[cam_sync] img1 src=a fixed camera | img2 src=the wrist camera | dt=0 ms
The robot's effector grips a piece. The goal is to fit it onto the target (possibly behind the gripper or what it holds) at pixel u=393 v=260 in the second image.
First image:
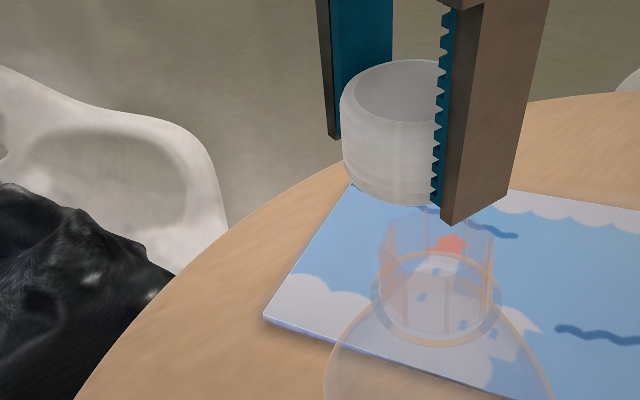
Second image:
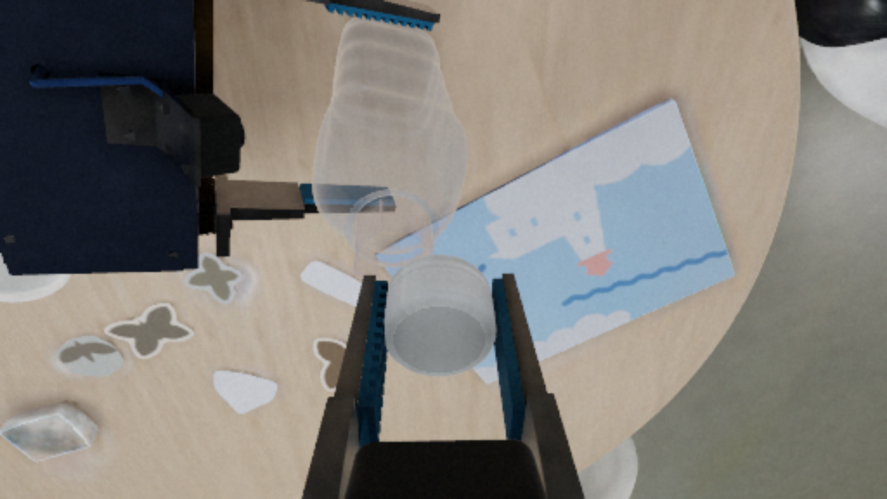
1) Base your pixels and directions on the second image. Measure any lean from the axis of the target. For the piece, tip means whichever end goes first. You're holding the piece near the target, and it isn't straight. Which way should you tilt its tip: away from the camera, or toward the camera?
toward
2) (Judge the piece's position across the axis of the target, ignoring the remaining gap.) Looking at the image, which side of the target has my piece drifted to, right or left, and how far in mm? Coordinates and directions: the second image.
Right, 14 mm
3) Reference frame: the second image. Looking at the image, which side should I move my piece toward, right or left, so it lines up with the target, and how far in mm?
Left, 14 mm
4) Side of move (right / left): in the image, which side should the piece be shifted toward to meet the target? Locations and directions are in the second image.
Left
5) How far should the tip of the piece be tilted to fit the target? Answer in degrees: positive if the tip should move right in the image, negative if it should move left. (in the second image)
-5°
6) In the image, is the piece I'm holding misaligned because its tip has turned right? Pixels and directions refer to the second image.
Yes
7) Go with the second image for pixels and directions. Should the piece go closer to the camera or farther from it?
Closer
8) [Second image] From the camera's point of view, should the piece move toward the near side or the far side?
Toward the near side.
